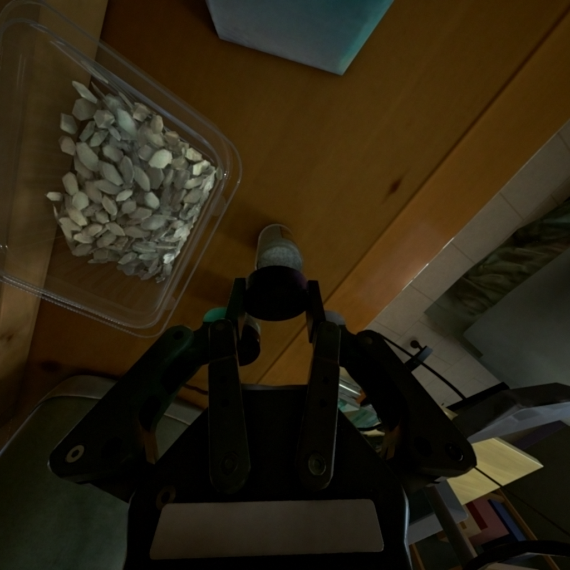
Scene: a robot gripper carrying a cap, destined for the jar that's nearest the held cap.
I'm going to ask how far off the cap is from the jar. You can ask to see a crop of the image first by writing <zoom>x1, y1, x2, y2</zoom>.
<zoom>230, 210, 360, 340</zoom>
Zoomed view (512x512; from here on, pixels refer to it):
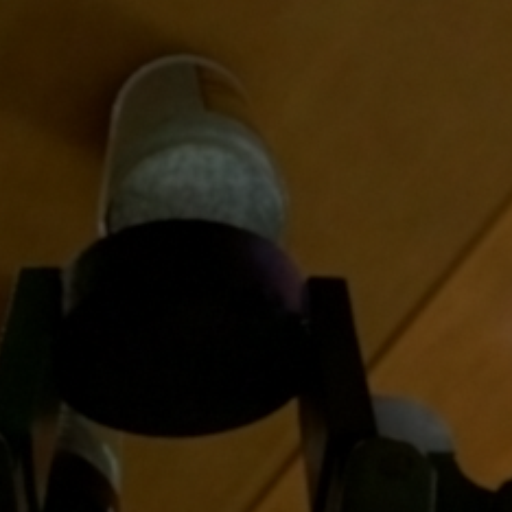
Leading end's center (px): (180,309)
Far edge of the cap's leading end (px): (189,382)
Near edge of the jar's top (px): (188,143)
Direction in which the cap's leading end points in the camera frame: [-0.06, -0.76, 0.65]
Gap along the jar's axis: 0.0371 m
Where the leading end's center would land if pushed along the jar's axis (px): (175,228)
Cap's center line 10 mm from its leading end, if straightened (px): (181,337)
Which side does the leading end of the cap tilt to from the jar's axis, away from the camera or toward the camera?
Toward
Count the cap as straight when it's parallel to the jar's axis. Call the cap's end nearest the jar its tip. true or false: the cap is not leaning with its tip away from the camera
true
